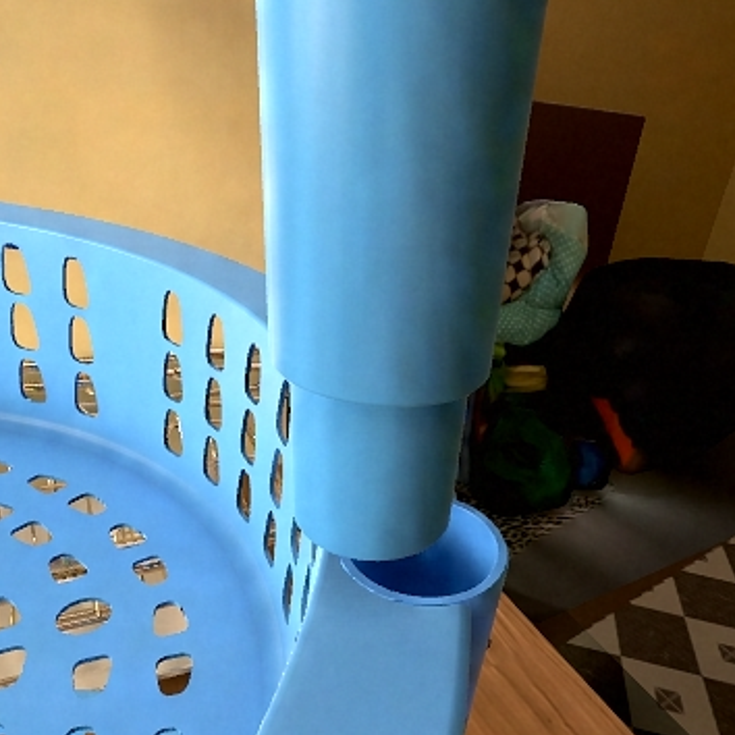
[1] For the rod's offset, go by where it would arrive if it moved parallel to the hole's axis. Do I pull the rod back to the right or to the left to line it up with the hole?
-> right

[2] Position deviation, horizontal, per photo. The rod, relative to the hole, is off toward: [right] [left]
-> Left

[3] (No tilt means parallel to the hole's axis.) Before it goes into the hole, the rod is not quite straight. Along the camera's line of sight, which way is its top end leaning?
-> Away from the camera

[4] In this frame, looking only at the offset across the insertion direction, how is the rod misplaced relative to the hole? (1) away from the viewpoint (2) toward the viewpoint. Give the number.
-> 2

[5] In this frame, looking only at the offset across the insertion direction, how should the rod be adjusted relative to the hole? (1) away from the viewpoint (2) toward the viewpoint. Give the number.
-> 1

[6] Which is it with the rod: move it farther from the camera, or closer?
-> Move it farther from the camera, 7 mm.
